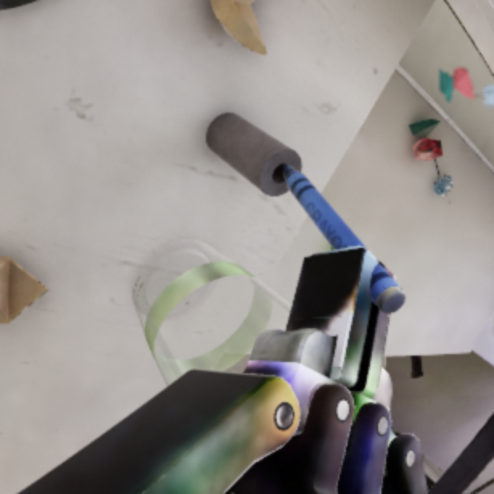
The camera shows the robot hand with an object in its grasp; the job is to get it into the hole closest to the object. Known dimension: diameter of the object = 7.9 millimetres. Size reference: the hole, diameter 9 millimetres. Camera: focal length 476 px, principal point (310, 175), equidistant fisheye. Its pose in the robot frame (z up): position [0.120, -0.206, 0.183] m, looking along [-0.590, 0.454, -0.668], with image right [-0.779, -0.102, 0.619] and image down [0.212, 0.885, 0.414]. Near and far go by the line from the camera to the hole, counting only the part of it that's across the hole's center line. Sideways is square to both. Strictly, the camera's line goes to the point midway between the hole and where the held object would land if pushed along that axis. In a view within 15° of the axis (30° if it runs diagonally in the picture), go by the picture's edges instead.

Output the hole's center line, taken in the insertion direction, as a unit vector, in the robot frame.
[0.00, 0.00, -1.00]

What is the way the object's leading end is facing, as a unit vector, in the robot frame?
[-0.29, 0.04, -0.96]

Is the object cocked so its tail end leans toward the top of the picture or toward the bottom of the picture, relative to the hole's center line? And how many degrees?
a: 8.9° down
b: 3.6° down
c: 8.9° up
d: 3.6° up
a

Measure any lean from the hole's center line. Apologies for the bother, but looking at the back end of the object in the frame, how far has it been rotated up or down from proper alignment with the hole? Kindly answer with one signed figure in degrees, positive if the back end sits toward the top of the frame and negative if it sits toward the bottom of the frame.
-8.9°

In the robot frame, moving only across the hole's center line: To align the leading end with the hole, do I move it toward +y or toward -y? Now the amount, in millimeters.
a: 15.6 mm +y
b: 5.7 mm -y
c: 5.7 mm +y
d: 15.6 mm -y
c

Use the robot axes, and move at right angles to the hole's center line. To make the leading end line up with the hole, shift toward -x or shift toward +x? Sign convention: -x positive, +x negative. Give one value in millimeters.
2.6

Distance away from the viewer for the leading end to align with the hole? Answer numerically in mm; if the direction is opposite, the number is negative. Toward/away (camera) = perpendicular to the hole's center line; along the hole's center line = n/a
5.6

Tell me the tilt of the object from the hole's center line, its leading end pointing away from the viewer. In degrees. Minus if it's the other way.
14.4

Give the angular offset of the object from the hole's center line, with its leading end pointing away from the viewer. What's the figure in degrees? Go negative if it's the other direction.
14.4

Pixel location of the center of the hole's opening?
(281, 173)

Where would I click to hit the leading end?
(285, 168)

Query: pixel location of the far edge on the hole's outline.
(287, 177)

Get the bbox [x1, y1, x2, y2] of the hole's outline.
[272, 163, 290, 183]

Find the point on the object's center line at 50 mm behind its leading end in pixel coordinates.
(339, 235)

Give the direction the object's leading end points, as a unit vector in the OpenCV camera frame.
[-0.37, -0.43, 0.83]

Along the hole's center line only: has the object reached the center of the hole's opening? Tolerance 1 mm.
No

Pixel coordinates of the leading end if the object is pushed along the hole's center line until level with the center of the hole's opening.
(277, 162)

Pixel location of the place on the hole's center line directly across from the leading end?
(289, 179)
